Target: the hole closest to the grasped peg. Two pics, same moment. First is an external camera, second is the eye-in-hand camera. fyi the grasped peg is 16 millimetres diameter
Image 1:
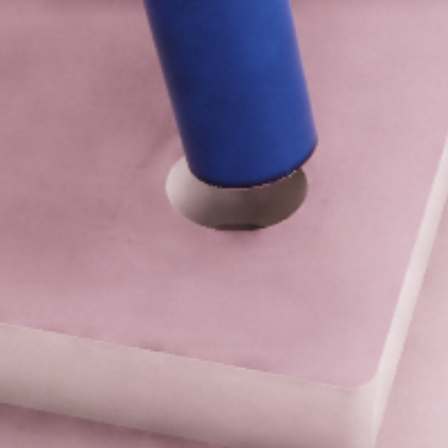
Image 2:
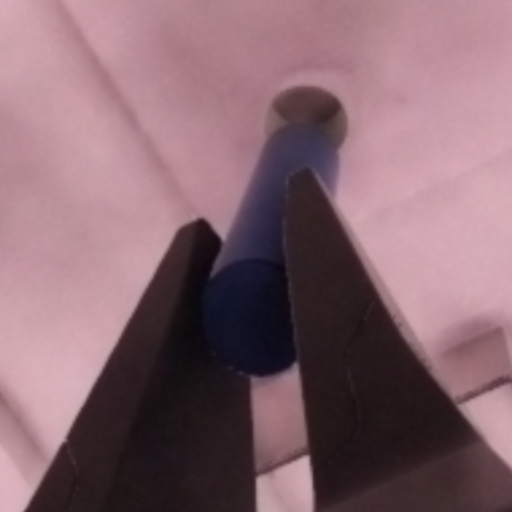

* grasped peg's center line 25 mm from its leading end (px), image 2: x=282, y=226
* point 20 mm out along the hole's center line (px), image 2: x=303, y=185
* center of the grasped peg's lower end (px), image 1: x=252, y=151
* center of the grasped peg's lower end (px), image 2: x=300, y=163
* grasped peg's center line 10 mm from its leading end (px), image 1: x=235, y=80

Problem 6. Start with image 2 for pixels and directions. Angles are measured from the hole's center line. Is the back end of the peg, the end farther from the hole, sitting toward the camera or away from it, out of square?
Toward the camera

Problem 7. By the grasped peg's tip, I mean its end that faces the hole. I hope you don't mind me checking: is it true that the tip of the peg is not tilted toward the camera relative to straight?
Yes

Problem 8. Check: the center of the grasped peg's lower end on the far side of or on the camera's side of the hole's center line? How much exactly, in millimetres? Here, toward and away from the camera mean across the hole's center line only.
3.7 mm to the far side

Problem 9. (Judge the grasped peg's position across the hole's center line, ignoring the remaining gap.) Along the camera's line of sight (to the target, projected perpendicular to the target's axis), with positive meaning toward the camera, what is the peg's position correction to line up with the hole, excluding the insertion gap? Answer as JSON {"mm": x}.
{"mm": 3.7}
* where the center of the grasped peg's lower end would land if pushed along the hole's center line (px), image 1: x=253, y=201

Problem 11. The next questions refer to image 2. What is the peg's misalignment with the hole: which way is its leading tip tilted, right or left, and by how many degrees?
Right, 5 degrees

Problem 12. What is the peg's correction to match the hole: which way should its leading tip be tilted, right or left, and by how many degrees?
Left, 5 degrees
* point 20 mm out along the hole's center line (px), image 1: x=235, y=48
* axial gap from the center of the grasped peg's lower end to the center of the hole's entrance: 7.7 mm
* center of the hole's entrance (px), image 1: x=237, y=184
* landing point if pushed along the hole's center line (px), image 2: x=301, y=140

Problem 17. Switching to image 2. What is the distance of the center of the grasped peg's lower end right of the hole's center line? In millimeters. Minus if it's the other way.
-0.8

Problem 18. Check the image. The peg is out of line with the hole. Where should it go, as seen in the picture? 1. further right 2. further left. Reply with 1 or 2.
1
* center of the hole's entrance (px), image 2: x=305, y=124
